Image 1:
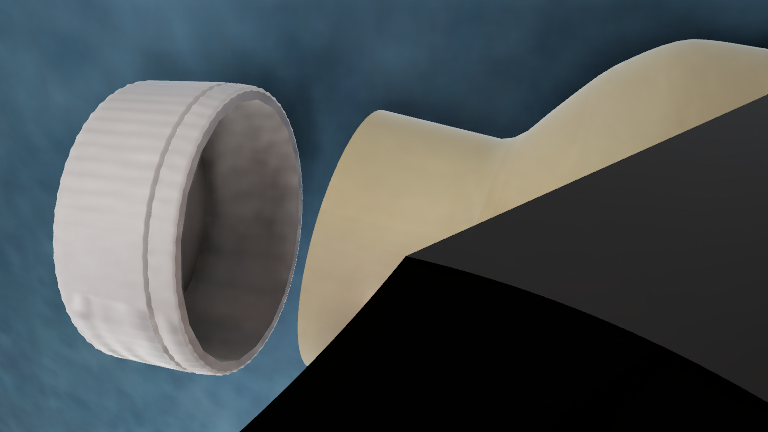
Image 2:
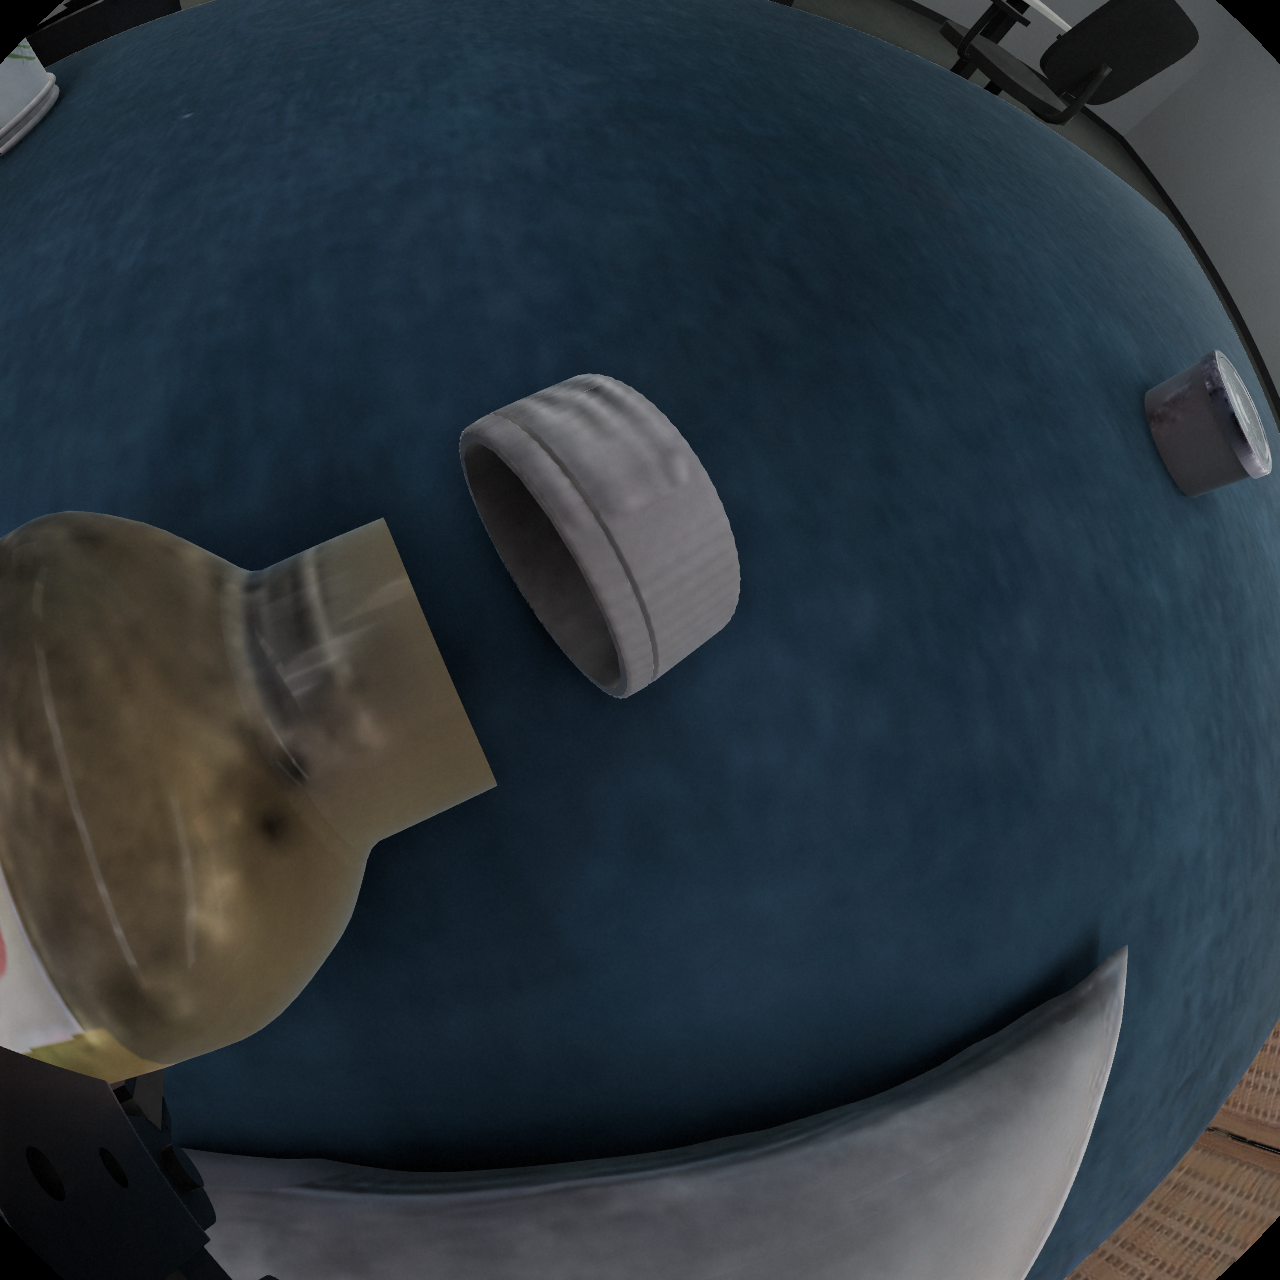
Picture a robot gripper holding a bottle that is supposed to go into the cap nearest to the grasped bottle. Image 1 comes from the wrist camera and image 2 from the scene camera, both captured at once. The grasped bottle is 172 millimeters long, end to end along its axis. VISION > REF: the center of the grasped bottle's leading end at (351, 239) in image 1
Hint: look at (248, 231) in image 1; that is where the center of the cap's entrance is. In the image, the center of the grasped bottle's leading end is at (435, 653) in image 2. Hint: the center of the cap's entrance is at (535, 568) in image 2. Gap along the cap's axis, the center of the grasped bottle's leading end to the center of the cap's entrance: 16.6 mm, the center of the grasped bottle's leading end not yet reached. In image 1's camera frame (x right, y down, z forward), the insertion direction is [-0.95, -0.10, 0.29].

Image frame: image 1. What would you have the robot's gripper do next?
Tilt the bottle's back end 9° toward the top of the picture and 4° toward the viewer, pivoting on its leading end. Shift the bottle 0.5 mm toward the bottom of the picture and 3.4 mm away from the viewer. Then push it straight in.
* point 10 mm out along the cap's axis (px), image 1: (314, 239)
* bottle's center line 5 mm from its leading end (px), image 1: (387, 249)
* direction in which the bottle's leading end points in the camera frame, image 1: [-0.94, -0.26, 0.23]
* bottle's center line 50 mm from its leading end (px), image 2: (108, 808)
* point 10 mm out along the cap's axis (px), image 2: (470, 609)
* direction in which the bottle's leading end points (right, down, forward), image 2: [0.85, -0.39, 0.34]
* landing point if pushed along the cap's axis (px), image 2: (548, 581)
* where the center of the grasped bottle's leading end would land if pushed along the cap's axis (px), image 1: (237, 226)
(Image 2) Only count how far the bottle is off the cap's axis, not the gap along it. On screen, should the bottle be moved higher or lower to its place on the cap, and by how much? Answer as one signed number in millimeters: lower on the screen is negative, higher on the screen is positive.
+2.3 mm
